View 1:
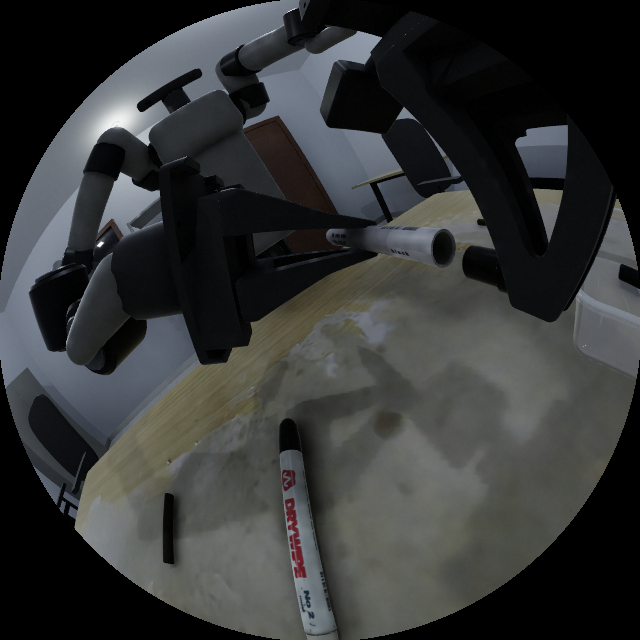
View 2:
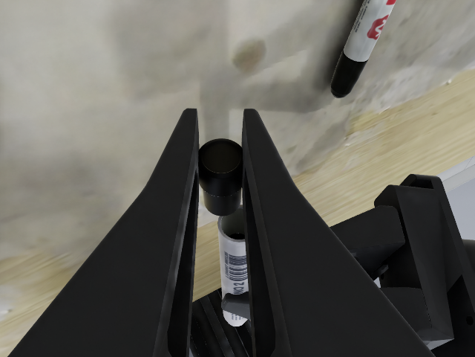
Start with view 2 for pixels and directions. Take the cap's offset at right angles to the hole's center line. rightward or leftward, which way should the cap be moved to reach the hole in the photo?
rightward
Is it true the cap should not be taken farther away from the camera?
Yes
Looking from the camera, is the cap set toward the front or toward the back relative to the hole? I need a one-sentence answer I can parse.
It is set toward the back.
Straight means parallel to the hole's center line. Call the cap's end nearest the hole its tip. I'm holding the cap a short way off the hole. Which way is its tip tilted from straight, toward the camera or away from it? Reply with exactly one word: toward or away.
away
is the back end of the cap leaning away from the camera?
no
